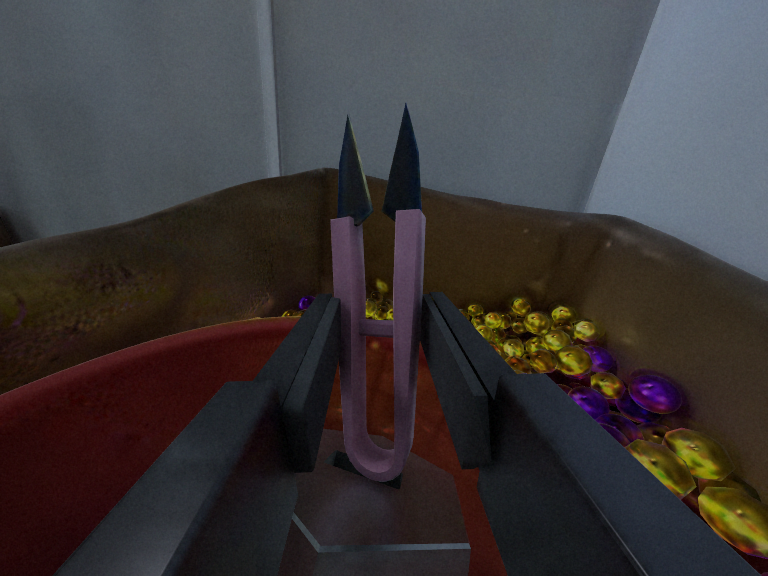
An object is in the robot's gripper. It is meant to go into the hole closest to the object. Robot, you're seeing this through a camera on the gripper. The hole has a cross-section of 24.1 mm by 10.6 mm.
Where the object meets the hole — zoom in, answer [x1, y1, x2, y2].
[110, 156, 530, 576]
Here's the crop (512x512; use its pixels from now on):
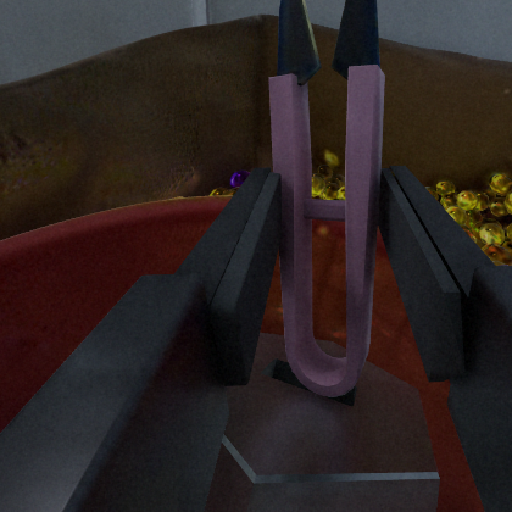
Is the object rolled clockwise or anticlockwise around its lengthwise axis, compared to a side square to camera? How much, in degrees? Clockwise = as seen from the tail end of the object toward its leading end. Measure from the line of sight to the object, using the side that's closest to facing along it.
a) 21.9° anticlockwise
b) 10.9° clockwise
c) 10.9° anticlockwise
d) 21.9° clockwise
d
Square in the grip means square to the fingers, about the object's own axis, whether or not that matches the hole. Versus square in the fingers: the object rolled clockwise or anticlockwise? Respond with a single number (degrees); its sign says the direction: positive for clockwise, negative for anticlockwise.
22.4
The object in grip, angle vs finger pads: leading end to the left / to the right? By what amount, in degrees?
0.4° left
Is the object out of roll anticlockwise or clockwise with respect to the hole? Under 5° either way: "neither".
Clockwise
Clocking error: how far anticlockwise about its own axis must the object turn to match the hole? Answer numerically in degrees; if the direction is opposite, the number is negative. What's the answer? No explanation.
9.1
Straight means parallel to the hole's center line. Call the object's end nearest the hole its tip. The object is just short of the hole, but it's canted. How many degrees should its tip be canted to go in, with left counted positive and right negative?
+12.0°
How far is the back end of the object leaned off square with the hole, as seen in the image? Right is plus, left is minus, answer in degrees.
-12.0°
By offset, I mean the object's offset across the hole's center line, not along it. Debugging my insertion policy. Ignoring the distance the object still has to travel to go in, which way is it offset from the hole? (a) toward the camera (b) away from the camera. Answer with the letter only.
a
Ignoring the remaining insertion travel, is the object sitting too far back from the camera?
No.
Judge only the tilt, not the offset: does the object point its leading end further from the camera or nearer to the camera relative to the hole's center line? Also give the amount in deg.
16.0° further
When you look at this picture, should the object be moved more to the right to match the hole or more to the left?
left
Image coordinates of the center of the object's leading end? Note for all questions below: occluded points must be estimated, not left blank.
(328, 382)
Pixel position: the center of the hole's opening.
(310, 380)
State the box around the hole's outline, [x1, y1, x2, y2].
[260, 358, 357, 407]
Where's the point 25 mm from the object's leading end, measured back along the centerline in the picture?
(327, 283)
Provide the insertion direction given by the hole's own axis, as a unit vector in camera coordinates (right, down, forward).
[-0.22, 0.94, -0.24]
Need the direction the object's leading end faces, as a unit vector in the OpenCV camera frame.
[0.01, 1.00, 0.01]
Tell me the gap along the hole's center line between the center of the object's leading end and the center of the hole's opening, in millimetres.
2
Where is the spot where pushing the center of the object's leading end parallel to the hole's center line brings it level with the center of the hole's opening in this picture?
(326, 390)
